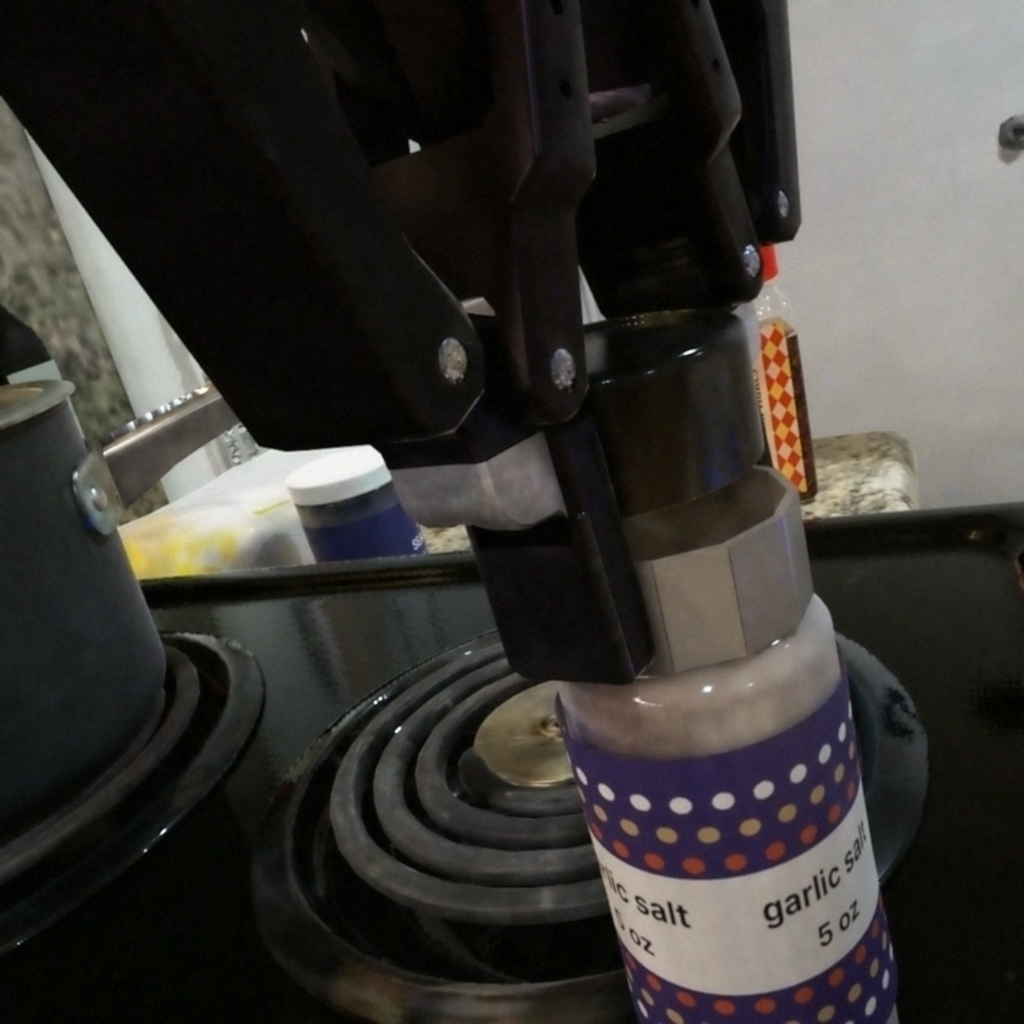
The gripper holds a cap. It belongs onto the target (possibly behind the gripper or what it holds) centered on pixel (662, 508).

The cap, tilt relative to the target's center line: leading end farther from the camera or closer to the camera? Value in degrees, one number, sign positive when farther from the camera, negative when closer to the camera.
1

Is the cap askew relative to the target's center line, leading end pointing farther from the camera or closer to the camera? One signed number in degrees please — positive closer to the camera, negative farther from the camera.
-1

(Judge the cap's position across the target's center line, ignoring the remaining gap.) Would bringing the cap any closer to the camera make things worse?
No

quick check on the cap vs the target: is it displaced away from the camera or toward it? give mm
away from the camera, 6.4 mm

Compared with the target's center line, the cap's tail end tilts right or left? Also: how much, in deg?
Right, 1°
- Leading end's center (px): [617, 475]
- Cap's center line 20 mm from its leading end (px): [591, 350]
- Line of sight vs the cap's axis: 71°
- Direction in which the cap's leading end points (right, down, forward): [0.23, 0.91, 0.34]
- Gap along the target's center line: 4.5 mm
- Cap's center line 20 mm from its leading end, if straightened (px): [590, 350]
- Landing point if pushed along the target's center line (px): [623, 501]
